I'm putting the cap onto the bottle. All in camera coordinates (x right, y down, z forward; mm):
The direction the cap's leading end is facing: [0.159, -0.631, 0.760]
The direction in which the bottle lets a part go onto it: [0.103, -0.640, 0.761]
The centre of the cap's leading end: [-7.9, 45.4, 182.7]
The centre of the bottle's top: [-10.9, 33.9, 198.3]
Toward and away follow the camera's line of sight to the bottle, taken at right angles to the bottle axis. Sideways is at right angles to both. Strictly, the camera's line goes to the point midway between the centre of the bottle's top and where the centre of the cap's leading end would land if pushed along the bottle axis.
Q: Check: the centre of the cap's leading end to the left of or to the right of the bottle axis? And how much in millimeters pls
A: 4.8 mm right
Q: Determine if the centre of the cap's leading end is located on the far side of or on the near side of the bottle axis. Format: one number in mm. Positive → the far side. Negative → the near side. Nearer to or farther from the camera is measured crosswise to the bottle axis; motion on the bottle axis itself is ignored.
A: -1.9
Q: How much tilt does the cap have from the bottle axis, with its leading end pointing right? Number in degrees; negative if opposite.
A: 3
